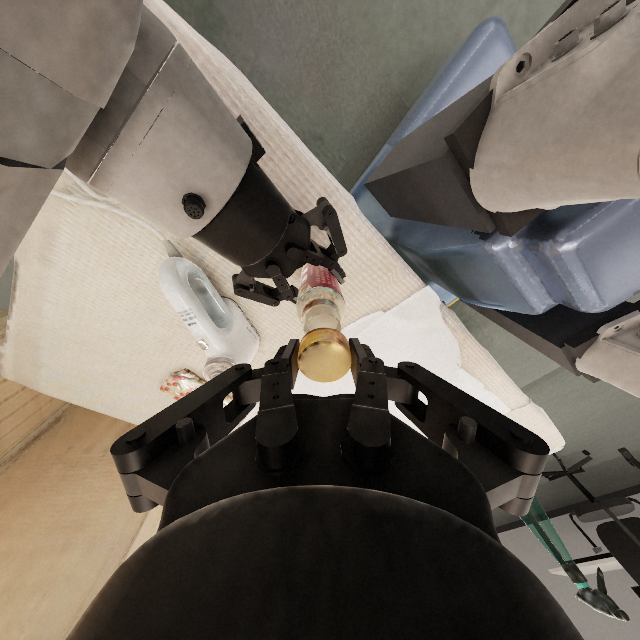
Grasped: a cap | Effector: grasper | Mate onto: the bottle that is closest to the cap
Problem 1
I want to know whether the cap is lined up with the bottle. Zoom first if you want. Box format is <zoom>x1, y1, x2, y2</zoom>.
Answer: <zoom>250, 290, 350, 390</zoom>
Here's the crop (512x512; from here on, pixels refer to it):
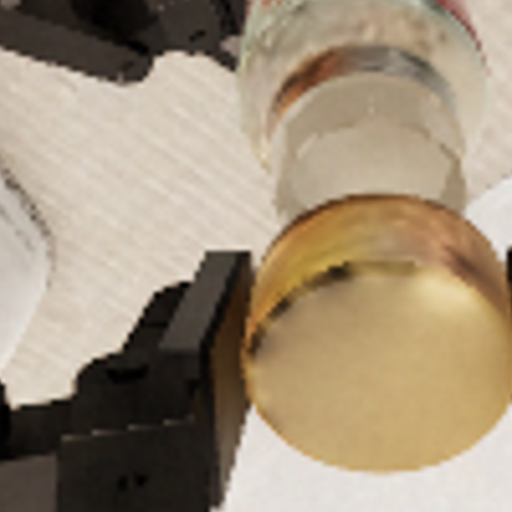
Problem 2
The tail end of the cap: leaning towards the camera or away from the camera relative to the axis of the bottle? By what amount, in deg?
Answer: Towards, 2°
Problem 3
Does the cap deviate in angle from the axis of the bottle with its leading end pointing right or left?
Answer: Right
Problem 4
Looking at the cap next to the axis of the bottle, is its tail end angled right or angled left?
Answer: Left
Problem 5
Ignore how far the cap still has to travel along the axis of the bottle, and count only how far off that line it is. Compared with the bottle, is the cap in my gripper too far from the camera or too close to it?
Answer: It's too far from the camera.
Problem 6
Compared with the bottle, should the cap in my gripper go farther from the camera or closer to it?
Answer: It should go closer to the camera.
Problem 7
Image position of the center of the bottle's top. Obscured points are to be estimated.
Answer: [371, 201]
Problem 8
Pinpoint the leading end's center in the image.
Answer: [380, 299]
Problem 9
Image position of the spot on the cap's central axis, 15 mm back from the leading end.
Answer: [380, 362]
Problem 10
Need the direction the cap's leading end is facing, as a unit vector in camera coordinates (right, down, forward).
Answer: [0.02, -0.49, 0.87]
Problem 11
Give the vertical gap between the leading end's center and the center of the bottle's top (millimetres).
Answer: 23.4 mm
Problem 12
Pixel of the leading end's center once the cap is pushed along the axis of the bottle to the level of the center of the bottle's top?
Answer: [372, 216]
